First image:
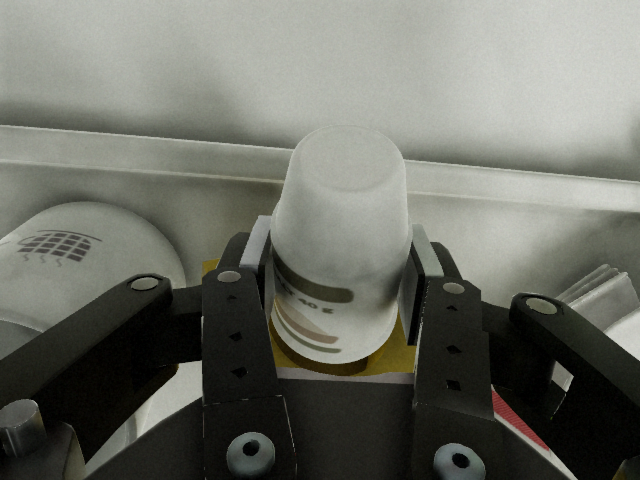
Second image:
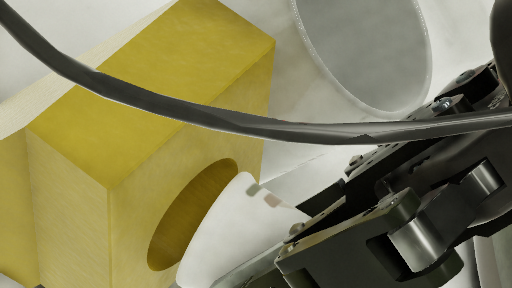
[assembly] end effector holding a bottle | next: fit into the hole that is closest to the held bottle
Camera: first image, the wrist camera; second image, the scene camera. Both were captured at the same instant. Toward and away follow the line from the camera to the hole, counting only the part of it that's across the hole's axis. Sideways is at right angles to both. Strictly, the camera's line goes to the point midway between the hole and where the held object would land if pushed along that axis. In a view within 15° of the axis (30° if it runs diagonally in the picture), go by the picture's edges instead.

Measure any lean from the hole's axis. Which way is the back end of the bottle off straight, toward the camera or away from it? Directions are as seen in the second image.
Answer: Away from the camera, by 10°.
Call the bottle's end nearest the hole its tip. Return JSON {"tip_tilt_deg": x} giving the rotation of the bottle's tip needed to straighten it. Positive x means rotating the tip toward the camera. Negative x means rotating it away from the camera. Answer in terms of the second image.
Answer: {"tip_tilt_deg": -10}
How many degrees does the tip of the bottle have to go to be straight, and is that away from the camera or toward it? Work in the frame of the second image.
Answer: 10°, away from the camera
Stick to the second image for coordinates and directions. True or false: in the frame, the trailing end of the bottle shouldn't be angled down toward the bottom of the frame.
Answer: False
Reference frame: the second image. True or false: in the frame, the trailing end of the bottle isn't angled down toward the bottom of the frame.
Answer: True
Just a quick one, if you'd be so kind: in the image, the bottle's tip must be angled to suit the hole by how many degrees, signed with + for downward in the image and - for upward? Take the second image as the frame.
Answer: -6°
